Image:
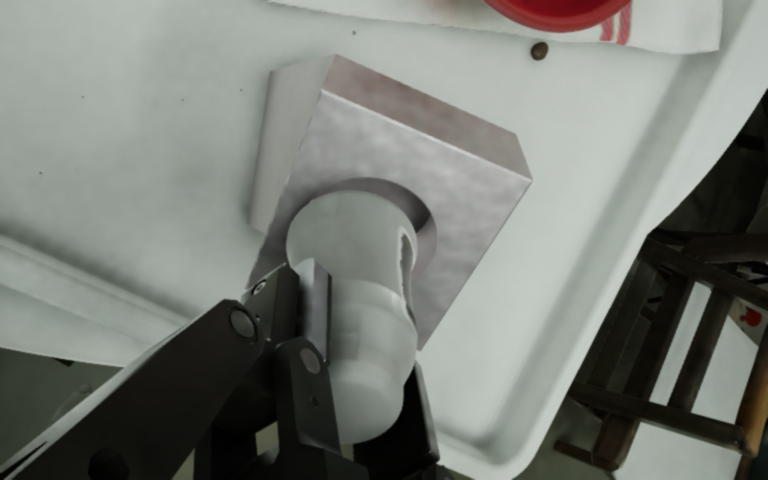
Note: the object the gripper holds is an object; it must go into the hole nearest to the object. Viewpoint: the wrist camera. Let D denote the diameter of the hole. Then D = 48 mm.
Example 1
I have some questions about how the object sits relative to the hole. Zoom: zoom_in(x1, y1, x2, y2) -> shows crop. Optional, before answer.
zoom_in(160, 80, 510, 430)
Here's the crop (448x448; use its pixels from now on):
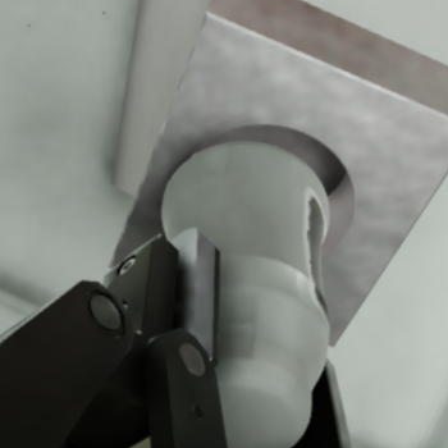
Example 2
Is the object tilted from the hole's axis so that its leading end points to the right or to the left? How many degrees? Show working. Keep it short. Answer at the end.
Leading end at x=246, y=212
50 mm back along its center line: x=239, y=347
If it were straight, that would be at x=223, y=346
The difference has a component of 15.5 px to the right
At about 4.8 px/mm, that's 15.5 / 4.8 = 3.2 mm
Its tail end leans asin(3.2 / 50) = 4° that way, so its leading end points to the left
=> 4° left
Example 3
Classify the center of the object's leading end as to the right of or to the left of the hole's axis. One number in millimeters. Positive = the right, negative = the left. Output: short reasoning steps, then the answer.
Leading end at x=246, y=212, hole at x=266, y=203
Gap along the axis ≈ 5.5 mm
Pushed straight in, it lands at x=247, y=201
Its miss has a component of 18.6 px to the left
Scale that way ≈ 3.68 px/mm
Offset = 18.6 / 3.68 = 5.1 mm
=> -5.1
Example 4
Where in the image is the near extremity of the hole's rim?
x=278, y=125
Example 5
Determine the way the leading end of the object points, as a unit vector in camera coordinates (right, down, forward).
[-0.02, -0.55, 0.83]
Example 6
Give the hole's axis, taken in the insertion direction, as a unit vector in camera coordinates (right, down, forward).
[0.05, -0.55, 0.83]
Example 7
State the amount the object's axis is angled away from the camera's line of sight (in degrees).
34
